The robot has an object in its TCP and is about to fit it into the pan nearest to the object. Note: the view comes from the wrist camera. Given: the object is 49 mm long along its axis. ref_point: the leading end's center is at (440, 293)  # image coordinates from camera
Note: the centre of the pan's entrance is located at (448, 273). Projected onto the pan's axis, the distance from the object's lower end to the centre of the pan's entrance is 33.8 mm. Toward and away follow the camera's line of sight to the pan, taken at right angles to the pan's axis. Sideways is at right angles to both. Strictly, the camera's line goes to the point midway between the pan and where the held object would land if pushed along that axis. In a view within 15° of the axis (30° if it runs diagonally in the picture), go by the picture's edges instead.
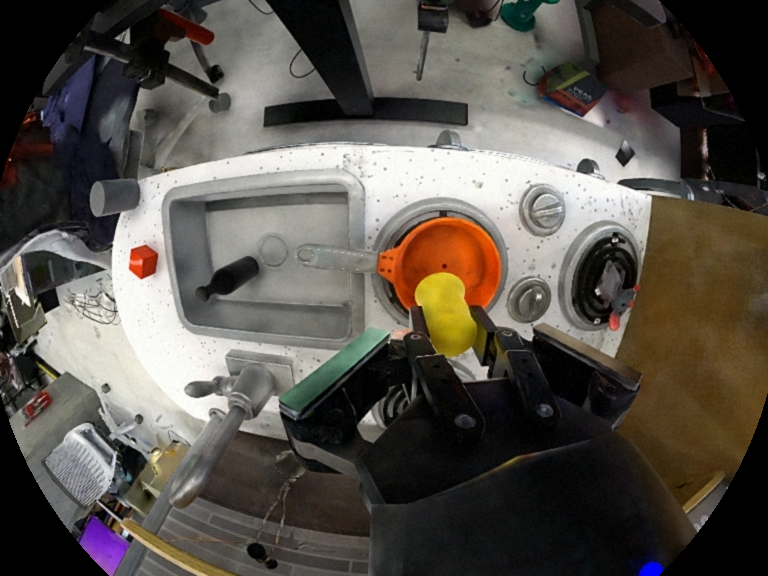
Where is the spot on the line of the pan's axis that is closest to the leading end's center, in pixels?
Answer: (457, 287)
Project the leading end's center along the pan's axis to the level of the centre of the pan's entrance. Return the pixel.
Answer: (433, 279)
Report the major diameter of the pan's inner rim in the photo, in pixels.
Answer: 103 px
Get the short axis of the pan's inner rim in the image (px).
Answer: 98 px
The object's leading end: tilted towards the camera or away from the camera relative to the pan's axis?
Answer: Towards
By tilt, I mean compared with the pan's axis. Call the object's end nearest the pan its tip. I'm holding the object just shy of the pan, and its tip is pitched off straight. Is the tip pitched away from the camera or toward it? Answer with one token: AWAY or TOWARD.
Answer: TOWARD
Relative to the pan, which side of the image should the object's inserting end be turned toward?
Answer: Left
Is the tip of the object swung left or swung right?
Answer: It's swung right.
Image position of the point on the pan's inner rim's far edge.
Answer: (470, 315)
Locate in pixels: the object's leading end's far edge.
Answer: (450, 310)
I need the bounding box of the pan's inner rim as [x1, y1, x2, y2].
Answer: [396, 221, 497, 321]
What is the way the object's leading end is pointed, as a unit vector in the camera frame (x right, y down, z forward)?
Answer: [0.02, -0.58, 0.81]
